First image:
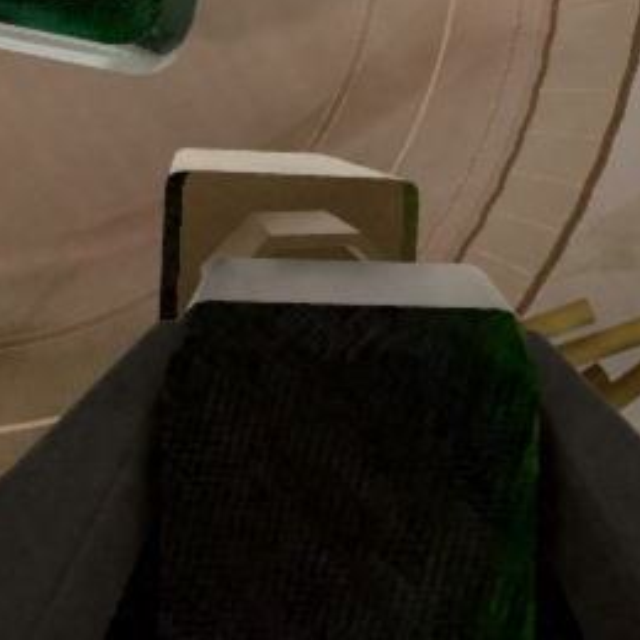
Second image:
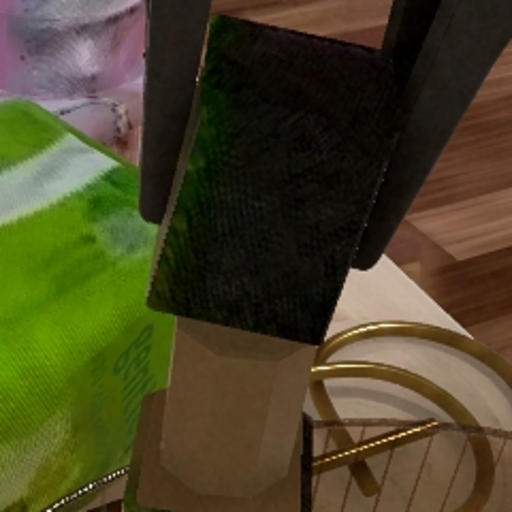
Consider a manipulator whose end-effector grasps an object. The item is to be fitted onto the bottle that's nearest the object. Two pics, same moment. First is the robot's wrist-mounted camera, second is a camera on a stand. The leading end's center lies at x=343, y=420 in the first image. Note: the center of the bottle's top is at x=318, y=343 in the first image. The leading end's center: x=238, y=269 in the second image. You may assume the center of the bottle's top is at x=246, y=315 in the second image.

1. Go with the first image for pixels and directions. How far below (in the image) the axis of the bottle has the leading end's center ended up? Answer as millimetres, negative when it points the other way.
6.9

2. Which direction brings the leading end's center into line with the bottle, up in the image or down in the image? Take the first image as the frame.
Up

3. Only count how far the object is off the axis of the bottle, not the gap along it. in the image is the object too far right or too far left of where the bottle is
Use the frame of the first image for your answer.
too far right

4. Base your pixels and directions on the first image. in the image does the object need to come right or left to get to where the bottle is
left
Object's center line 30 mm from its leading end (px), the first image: x=347, y=516
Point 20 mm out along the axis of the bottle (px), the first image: x=346, y=385
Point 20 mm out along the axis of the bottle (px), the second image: x=266, y=202
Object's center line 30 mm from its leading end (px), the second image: x=294, y=92
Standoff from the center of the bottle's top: 3.7 mm
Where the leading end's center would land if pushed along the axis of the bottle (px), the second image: x=235, y=288
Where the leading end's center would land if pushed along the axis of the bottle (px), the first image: x=338, y=411

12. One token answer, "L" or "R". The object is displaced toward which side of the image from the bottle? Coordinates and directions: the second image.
L

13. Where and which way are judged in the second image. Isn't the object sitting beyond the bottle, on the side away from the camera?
Yes
